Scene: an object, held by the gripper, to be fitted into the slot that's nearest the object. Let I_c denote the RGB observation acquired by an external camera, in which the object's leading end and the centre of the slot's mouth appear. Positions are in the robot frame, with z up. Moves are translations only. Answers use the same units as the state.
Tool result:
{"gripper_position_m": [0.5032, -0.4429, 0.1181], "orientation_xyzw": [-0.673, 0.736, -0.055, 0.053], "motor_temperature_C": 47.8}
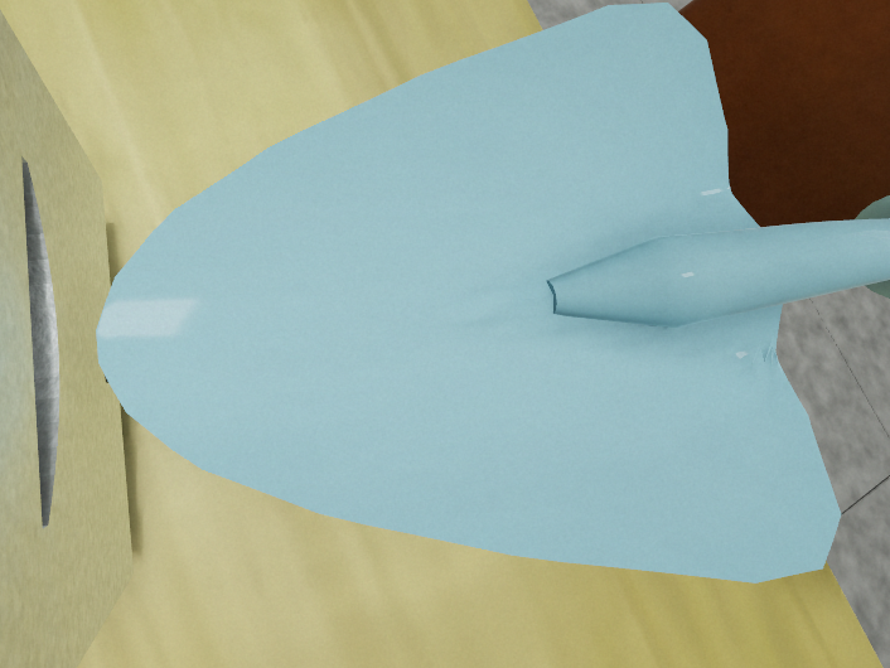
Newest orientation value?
[-0.673, 0.736, -0.055, 0.053]
